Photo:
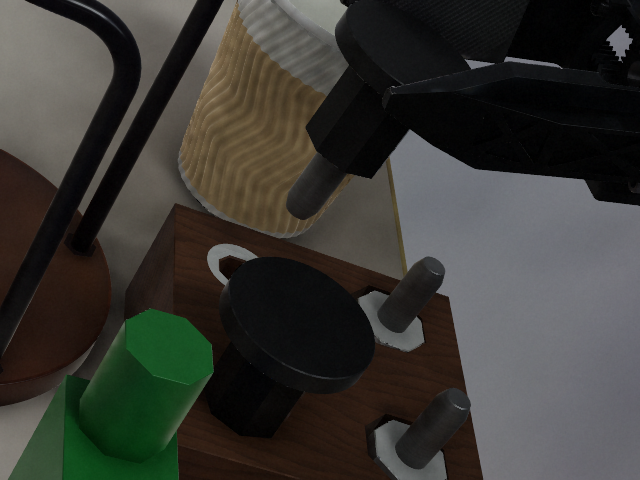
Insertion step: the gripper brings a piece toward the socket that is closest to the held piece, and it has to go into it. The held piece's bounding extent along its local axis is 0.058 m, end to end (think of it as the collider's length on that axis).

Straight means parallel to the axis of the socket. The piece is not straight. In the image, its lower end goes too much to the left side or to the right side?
left
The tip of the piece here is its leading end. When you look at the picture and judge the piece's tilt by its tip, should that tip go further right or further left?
The tip should go further right.
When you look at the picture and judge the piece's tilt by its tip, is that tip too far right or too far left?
The tip is too far left.
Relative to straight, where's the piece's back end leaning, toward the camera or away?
It's leaning away from the camera.
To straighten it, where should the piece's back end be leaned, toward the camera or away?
It should be leaned toward the camera.
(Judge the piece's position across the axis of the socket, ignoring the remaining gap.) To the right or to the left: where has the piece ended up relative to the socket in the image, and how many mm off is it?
To the right, 5 mm
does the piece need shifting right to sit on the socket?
no
